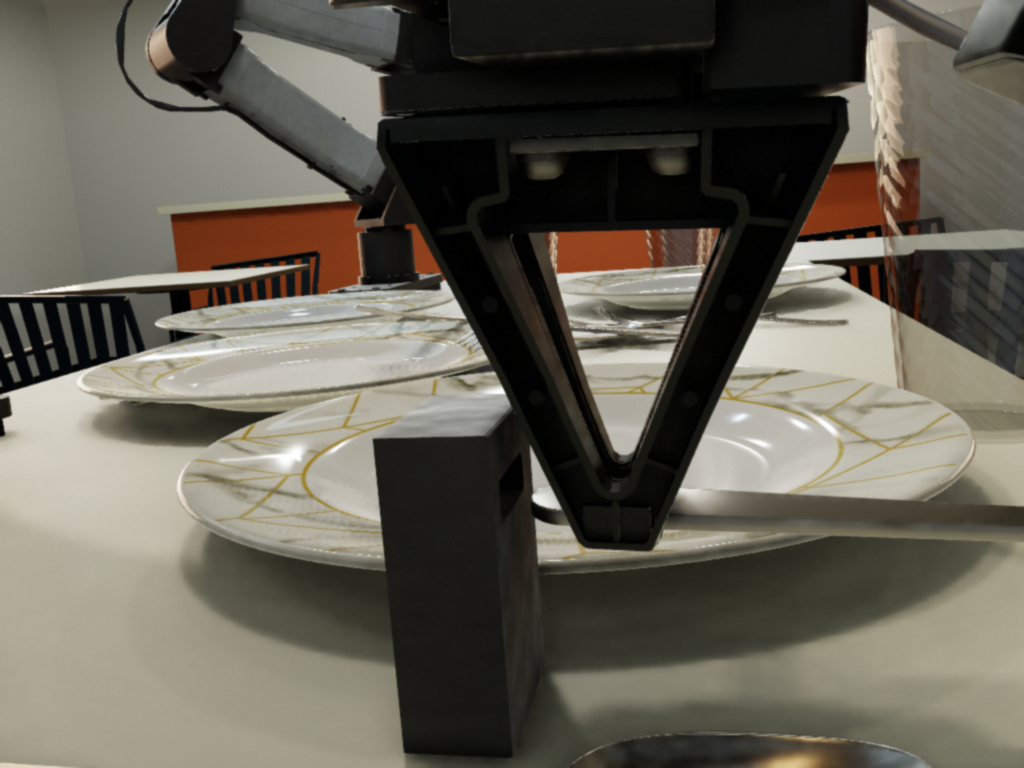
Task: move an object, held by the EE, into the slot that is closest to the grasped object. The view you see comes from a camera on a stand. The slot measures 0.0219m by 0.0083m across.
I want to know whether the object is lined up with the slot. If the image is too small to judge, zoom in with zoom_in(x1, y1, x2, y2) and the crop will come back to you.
zoom_in(440, 260, 910, 730)
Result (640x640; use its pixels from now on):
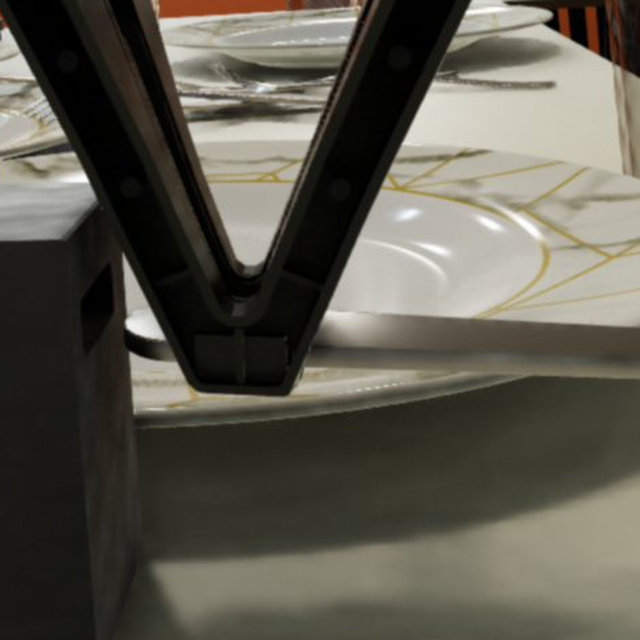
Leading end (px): (124, 329)
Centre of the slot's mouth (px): (98, 307)
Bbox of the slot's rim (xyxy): [79, 258, 114, 362]
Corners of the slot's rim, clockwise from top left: (110, 258), (114, 312), (84, 362), (79, 301)
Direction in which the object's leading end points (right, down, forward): [-0.98, -0.02, 0.19]
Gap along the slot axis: 3 mm
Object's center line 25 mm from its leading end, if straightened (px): (306, 327)
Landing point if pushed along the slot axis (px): (102, 329)
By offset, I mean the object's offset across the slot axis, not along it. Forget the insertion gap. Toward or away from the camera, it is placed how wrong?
Too far away from the camera
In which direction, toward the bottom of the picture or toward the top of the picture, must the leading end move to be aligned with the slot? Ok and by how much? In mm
3 mm up
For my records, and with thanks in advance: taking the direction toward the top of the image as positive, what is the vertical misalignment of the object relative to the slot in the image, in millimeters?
-3 mm
